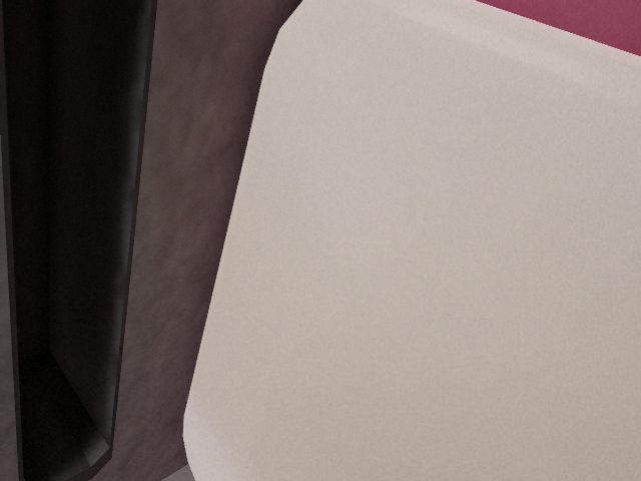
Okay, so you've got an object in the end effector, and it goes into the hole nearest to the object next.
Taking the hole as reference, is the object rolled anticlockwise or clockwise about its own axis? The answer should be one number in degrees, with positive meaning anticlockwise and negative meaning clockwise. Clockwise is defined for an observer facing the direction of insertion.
-0.6
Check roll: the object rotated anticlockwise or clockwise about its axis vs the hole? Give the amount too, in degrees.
clockwise, 0.6°
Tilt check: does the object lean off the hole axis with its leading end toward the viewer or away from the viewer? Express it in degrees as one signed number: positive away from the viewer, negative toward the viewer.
-0.8
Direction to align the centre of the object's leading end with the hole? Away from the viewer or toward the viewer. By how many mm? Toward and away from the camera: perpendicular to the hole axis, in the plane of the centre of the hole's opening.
toward, 7.3 mm
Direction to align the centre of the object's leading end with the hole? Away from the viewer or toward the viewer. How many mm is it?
toward, 7.3 mm
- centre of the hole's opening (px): [75, 293]
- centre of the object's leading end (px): [239, 267]
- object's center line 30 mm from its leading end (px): [397, 410]
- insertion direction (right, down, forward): [-0.69, -0.51, 0.51]
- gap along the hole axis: 9.4 mm
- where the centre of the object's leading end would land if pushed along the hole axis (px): [203, 235]
